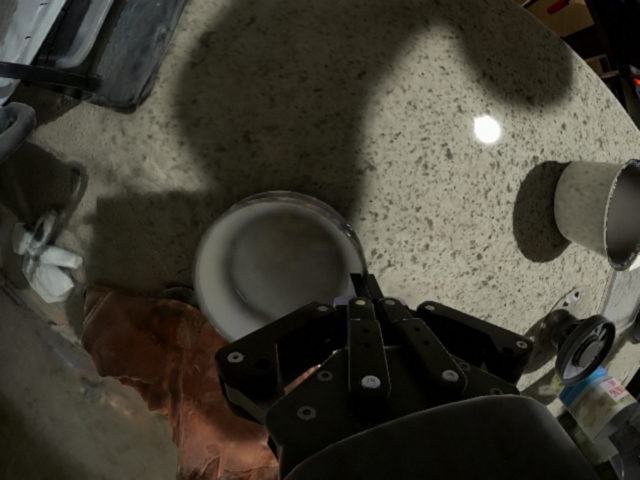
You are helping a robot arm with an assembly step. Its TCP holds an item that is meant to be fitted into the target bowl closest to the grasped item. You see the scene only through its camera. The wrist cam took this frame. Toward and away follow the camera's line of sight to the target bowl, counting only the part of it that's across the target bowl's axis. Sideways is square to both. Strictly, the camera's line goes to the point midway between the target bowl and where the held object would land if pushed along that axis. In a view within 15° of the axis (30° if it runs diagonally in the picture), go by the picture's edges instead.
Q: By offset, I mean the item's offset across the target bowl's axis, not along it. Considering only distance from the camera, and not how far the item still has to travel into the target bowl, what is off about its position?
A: It is too close to the camera

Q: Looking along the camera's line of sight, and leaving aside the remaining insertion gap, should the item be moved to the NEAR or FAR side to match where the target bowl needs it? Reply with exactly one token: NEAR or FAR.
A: FAR

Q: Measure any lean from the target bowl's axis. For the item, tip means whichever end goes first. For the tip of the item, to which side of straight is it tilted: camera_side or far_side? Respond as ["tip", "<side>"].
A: ["tip", "far_side"]

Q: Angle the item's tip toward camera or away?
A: toward

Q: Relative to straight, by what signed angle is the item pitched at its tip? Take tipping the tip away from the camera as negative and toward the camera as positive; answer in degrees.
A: -1.7°
